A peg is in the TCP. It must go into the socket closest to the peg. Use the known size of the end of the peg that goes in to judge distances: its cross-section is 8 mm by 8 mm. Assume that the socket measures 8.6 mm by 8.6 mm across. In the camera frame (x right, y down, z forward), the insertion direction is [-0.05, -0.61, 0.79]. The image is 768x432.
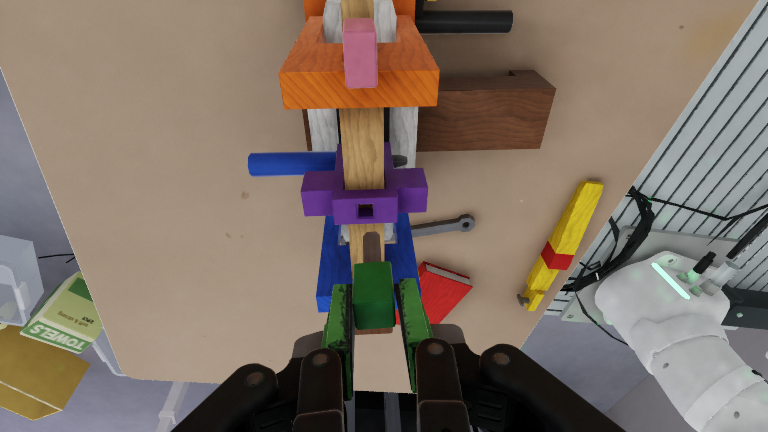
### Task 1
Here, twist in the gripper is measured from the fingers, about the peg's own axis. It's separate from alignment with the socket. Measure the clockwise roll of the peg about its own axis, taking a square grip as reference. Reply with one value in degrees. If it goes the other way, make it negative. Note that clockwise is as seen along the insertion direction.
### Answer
-2

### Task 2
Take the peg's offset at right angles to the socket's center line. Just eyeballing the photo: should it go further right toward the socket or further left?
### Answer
It should go further left.

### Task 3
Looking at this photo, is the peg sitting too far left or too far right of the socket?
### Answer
It's sitting too far right.

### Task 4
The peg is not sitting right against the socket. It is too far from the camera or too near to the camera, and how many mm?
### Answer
Too near to the camera, by 5.4 mm.

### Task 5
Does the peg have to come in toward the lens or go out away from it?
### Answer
out

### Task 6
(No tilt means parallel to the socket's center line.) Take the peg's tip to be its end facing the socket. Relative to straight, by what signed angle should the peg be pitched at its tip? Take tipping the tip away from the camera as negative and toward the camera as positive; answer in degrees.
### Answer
+4°

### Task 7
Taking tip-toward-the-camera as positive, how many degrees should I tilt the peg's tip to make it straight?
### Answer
4 degrees

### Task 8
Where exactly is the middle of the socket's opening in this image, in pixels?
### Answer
(365, 211)

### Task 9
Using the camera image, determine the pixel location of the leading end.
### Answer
(371, 235)

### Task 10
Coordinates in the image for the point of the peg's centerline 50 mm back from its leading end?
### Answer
(374, 313)

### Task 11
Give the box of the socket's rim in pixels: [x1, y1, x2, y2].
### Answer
[356, 204, 373, 218]

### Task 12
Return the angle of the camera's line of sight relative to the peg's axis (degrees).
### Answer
36°

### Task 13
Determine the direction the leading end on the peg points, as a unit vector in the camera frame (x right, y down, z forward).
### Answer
[-0.05, -0.55, 0.83]

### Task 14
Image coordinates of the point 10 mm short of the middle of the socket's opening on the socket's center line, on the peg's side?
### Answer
(365, 222)

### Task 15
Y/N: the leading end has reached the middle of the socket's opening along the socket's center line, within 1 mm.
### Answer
no

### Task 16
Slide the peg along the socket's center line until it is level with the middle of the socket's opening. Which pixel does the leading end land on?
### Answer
(370, 203)

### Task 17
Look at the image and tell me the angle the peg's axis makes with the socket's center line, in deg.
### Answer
4°
